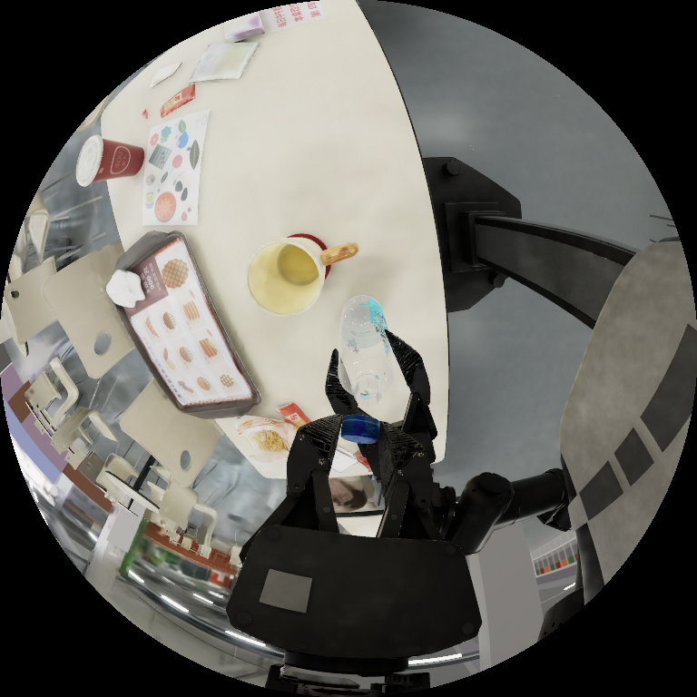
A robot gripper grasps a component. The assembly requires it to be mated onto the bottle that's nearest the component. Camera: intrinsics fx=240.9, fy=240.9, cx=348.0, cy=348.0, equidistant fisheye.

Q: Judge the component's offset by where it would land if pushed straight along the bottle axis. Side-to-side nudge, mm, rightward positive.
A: 7 mm
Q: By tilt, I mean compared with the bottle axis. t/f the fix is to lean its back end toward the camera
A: true
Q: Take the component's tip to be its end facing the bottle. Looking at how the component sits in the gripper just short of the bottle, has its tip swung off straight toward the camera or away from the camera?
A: Its tip has swung 25° toward the camera.
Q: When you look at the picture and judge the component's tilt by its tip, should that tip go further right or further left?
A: The tip should go further left.
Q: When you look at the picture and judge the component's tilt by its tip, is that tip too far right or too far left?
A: The tip is too far right.
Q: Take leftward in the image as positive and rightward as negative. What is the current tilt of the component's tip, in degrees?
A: -10°
